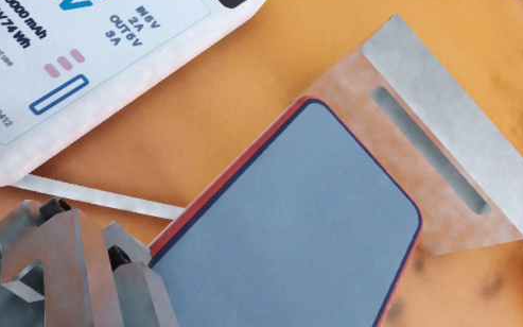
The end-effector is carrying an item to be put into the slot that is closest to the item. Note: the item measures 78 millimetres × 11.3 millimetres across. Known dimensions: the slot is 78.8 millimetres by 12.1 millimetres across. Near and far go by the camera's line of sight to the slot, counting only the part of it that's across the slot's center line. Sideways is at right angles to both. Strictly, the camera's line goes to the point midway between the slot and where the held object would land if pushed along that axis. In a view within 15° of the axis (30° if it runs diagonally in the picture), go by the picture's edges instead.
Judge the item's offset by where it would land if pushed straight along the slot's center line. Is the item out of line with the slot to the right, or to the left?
left
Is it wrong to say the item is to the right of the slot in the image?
Yes
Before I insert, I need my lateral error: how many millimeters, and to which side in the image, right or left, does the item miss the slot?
21.9 mm, left
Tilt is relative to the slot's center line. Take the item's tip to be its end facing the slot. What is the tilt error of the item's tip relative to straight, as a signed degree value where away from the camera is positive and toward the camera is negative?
+14°
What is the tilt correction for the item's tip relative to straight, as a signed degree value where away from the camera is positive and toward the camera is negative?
-14°
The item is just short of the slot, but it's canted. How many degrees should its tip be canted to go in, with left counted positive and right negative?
-4°
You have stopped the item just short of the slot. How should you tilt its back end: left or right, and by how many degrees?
Left, 4°
